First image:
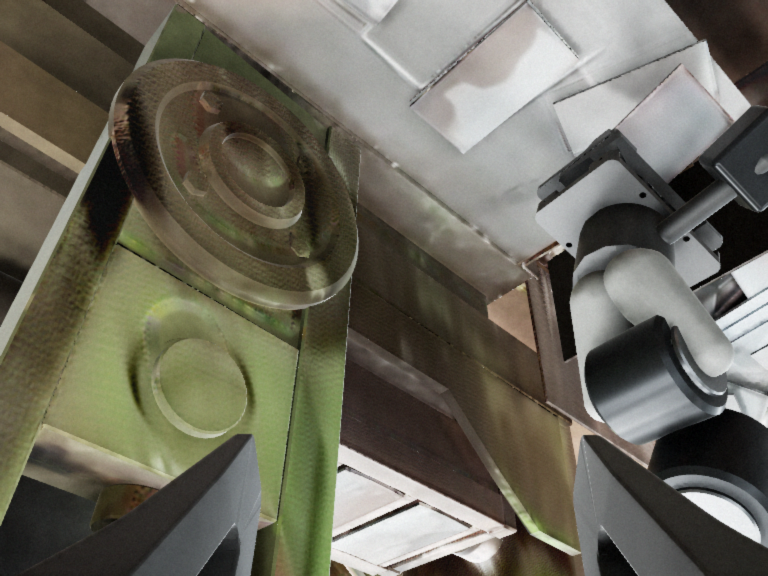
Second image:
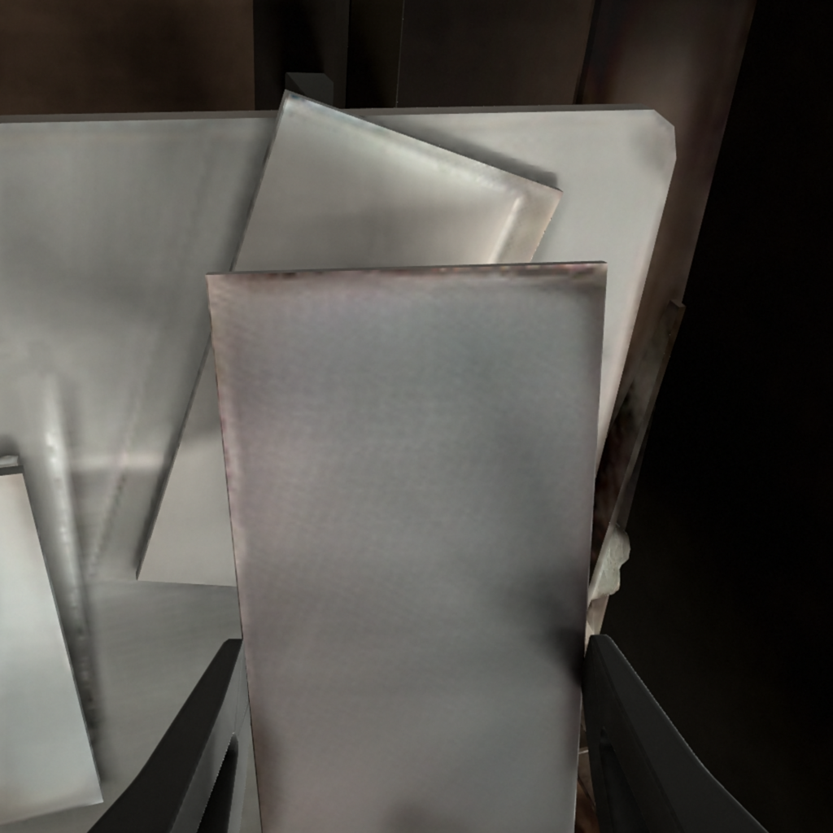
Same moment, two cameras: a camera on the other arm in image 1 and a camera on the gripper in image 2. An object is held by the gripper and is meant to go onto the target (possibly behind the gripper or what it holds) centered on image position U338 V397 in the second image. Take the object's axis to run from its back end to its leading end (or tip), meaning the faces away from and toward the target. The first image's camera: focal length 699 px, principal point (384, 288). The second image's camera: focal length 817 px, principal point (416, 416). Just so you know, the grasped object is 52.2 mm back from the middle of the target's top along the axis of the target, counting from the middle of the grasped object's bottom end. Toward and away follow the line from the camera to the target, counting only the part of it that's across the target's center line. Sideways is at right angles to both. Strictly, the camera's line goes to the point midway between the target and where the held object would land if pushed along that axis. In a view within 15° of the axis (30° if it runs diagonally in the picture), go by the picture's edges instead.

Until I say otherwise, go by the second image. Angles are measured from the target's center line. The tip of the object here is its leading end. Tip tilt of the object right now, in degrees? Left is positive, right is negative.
-8°
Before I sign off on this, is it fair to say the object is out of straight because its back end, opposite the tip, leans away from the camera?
No
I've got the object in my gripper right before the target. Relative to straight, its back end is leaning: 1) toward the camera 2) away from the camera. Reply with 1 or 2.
1
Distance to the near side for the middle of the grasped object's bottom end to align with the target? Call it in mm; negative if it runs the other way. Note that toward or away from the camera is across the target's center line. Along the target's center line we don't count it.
7.8
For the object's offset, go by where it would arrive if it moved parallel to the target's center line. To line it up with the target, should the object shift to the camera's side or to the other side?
the camera's side
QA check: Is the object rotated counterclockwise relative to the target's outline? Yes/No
Yes
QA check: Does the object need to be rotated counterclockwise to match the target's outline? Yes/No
No
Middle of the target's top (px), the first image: (636, 105)
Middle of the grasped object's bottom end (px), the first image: (644, 152)
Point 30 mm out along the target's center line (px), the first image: (645, 127)
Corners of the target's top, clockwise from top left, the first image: (552, 104), (706, 39), (721, 105), (576, 161)
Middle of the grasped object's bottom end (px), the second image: (415, 592)
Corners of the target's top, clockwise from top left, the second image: (286, 90), (566, 191), (371, 595), (134, 581)
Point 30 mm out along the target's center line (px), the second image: (376, 481)
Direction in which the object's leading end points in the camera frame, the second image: [-0.08, -0.32, 0.94]
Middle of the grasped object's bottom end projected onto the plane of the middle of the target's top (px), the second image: (342, 426)
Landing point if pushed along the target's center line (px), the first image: (628, 112)
